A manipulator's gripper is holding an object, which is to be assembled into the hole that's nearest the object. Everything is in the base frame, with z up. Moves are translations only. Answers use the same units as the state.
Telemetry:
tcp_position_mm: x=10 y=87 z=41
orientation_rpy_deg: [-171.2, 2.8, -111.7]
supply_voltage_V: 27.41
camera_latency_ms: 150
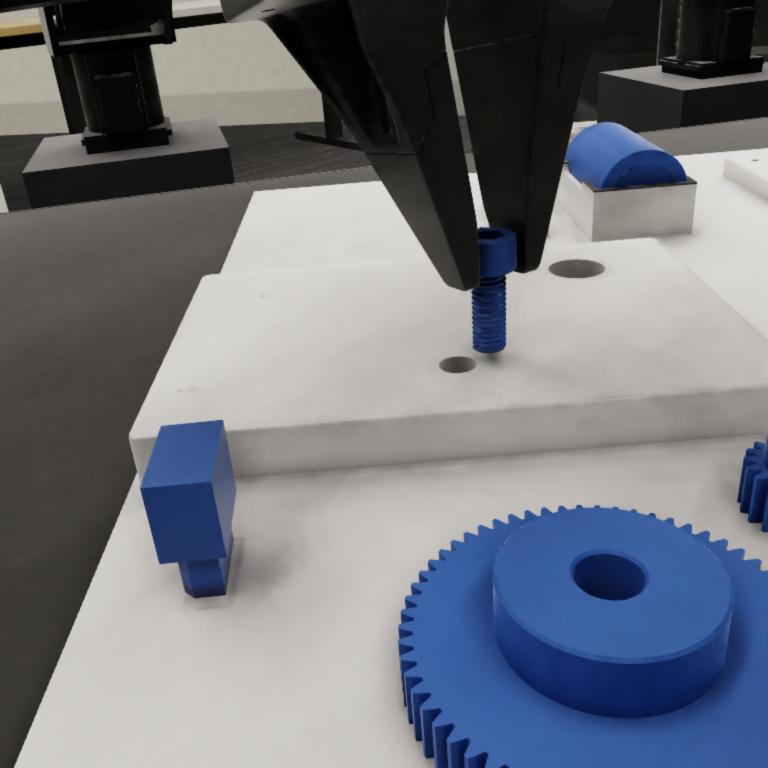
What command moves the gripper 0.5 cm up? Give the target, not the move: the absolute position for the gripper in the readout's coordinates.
x=10 y=87 z=46
